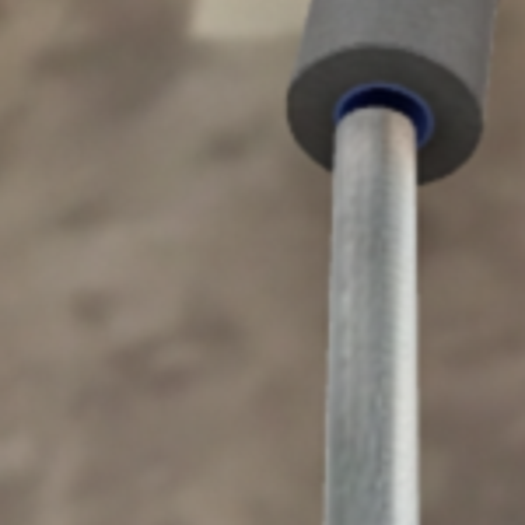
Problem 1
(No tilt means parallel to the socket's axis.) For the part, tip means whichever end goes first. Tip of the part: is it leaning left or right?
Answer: Left.

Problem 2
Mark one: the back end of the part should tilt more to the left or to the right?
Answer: left

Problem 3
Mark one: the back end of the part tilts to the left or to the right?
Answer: right

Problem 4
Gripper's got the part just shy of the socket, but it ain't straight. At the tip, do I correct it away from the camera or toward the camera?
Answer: Away

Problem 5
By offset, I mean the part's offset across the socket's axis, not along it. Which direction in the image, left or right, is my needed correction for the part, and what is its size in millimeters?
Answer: Right, 1 mm

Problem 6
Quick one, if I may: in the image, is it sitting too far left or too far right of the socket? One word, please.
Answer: left

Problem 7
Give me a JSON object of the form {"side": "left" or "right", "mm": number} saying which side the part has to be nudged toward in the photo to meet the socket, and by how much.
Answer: {"side": "right", "mm": 1}
